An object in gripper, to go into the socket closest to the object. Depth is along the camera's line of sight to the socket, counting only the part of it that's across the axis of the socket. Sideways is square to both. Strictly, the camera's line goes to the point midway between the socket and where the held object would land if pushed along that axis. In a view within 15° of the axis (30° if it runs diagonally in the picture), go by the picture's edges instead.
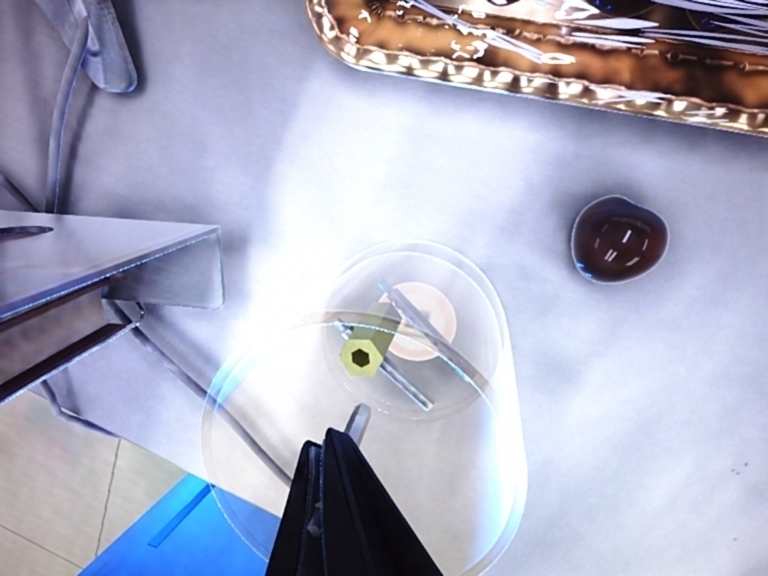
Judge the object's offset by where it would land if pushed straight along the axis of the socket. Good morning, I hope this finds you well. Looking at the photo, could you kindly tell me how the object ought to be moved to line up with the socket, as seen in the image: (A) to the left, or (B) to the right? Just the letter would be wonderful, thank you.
A
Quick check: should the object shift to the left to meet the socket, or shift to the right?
It should shift to the left.
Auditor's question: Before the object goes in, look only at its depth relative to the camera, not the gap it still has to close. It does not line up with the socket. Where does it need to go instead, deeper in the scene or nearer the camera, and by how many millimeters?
Nearer the camera, 9.6 mm
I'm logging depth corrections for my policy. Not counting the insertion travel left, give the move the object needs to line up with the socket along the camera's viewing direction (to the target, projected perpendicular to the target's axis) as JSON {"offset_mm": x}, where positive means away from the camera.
{"offset_mm": -9.6}
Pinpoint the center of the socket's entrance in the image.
[360, 358]
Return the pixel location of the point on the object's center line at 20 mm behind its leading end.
[346, 451]
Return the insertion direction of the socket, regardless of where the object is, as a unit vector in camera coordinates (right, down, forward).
[0.20, -0.30, 0.93]
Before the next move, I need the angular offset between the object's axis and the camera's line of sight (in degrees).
35
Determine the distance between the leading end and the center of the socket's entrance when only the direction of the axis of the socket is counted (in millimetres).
10.8
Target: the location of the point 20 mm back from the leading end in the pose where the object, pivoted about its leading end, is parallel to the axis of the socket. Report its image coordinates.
[345, 450]
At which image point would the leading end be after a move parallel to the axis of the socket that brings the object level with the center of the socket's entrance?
[371, 392]
